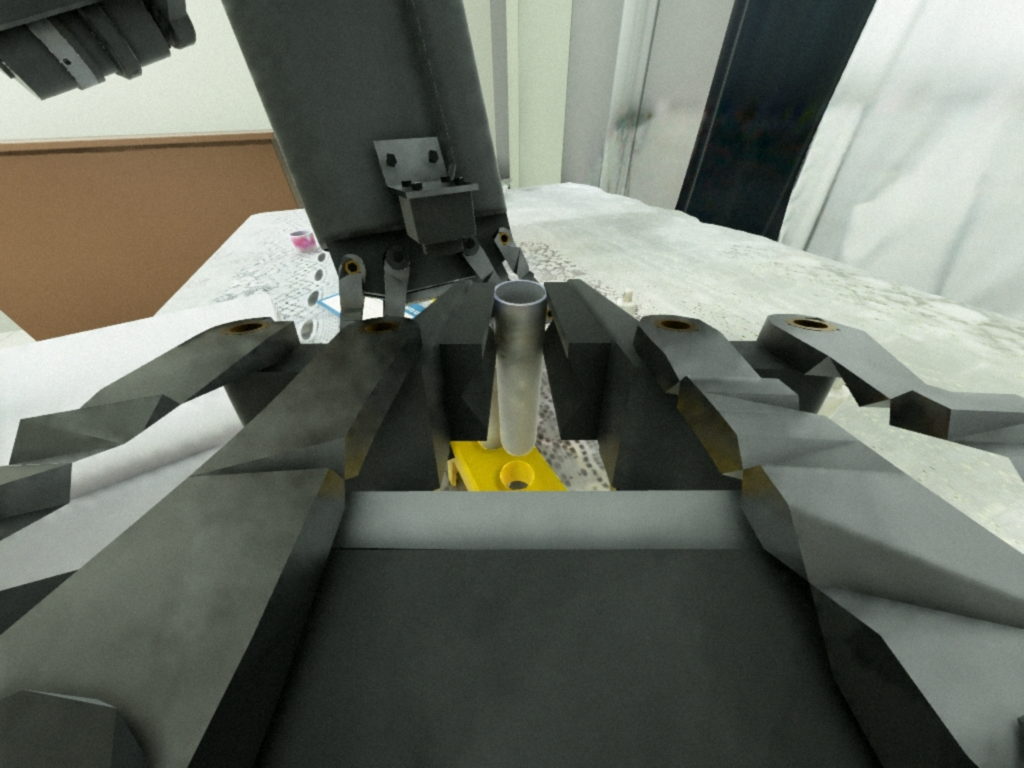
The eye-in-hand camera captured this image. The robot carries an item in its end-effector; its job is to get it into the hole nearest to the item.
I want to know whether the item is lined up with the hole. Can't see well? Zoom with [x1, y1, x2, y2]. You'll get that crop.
[420, 330, 610, 520]
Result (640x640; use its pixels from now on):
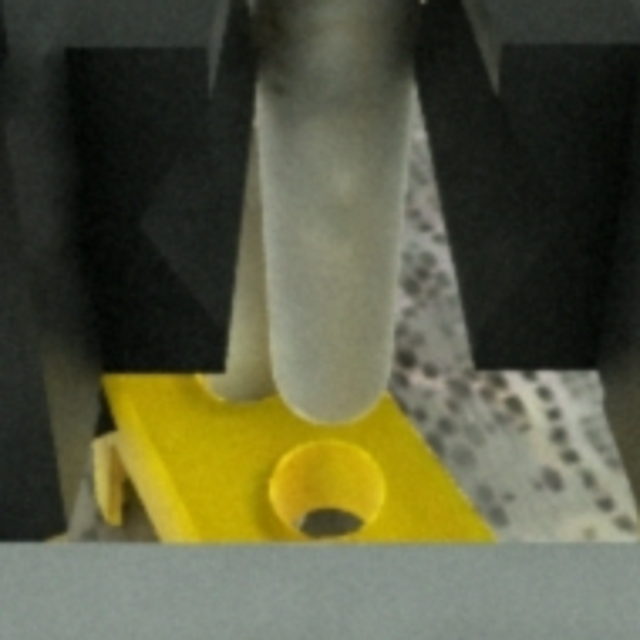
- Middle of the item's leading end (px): [331, 391]
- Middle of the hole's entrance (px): [327, 487]
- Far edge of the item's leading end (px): [330, 352]
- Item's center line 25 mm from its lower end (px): [332, 264]
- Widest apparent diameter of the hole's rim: 109 px
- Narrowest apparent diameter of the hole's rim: 93 px
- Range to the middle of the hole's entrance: 16.6 cm
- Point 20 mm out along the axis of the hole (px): [325, 401]
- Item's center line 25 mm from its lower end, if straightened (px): [329, 260]
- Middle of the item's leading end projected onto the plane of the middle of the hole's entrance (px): [332, 475]
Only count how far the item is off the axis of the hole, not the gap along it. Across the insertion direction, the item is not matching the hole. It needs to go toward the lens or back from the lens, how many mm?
Toward the lens, 2.0 mm.
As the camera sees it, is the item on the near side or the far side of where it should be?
the far side
